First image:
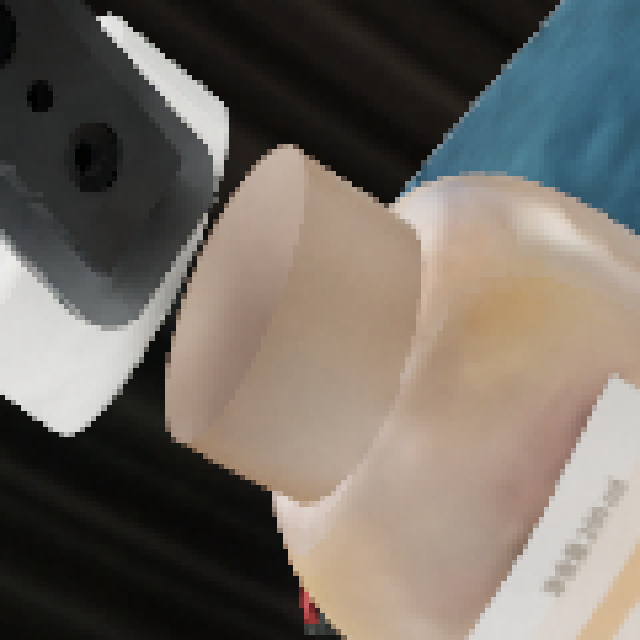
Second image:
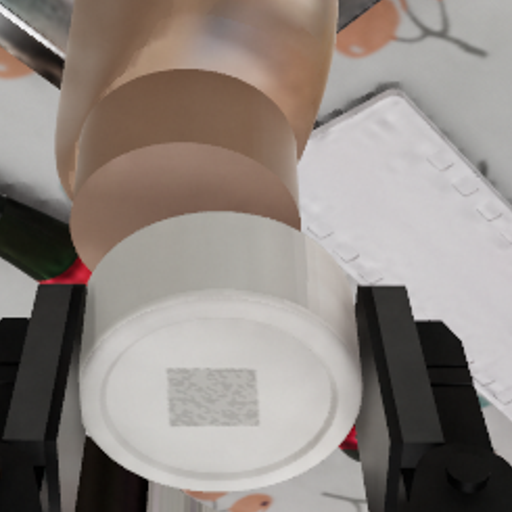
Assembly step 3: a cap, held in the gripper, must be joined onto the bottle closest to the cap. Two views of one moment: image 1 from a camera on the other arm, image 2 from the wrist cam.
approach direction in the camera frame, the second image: [0.01, -0.66, 0.75]
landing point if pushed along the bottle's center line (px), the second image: [218, 247]

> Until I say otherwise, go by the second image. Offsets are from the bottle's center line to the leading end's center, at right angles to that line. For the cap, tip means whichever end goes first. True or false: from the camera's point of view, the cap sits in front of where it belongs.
False

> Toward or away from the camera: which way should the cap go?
Toward the camera
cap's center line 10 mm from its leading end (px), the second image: [218, 362]
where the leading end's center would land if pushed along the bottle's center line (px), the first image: [233, 323]
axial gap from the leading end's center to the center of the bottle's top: 14.4 mm
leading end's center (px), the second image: [218, 314]
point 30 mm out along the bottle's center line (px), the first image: [31, 164]

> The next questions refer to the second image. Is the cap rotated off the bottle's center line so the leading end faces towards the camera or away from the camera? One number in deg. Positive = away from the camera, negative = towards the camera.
4.5
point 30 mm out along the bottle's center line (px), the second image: [180, 380]
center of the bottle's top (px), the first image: [230, 290]
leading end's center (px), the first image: [135, 264]
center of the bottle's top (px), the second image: [185, 230]

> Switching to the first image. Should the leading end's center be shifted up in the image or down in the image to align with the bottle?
up
